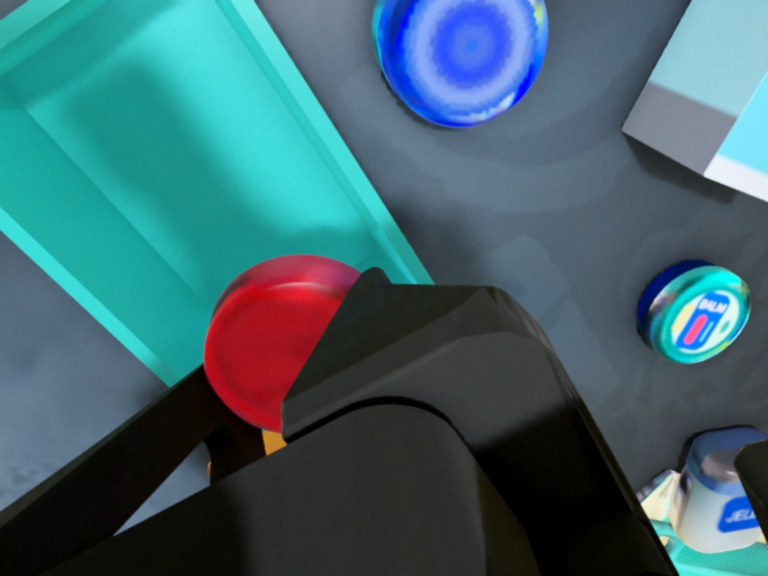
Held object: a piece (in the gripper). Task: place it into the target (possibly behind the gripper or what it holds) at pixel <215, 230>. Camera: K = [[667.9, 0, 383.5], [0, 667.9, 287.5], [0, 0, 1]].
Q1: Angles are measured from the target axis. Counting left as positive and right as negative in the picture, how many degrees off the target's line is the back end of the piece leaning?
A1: 7.2°
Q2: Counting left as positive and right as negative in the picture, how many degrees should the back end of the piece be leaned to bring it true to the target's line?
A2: -7.2°
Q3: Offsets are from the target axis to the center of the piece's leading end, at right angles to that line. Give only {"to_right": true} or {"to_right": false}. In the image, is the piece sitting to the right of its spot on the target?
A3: {"to_right": true}
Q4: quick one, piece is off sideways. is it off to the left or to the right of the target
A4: to the right
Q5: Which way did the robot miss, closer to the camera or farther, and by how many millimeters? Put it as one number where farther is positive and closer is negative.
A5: +11 mm
